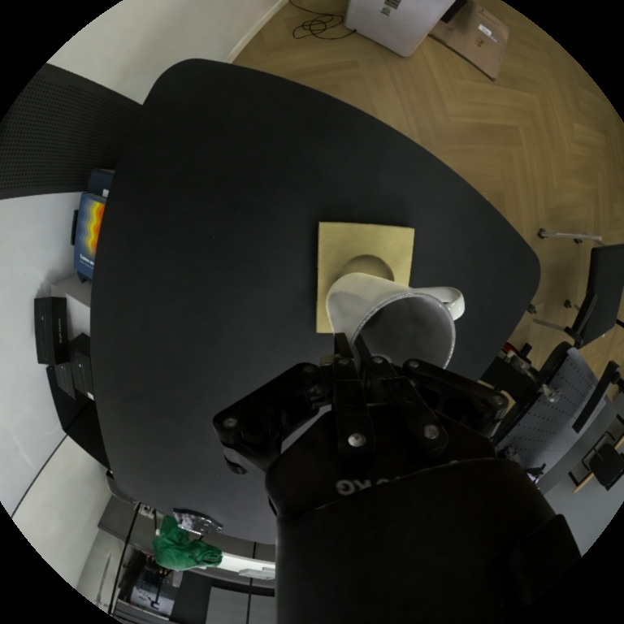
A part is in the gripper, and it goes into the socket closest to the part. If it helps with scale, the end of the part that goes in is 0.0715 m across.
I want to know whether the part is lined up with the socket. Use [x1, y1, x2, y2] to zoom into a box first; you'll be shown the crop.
[240, 210, 470, 440]
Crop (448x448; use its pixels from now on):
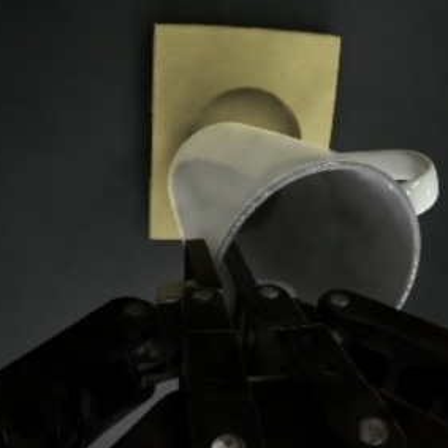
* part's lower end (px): x=225, y=180
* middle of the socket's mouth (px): x=245, y=146
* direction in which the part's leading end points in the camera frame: [-0.11, -0.31, 0.95]

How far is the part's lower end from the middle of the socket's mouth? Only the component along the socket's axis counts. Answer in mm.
Hard to tell at this size: probably 4 to 36 mm. A closer look would settle it.
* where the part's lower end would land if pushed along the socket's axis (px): x=220, y=169
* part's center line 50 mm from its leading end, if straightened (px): x=243, y=215

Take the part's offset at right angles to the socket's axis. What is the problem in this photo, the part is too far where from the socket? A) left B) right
A

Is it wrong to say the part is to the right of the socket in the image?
Yes

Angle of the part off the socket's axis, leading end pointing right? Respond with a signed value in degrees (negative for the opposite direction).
-5

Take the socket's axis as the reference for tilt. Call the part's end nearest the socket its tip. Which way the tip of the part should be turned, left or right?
It should be turned to the right.

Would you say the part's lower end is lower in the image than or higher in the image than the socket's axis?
lower

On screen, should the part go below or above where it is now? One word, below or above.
above

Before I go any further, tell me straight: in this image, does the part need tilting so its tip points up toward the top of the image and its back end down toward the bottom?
Yes
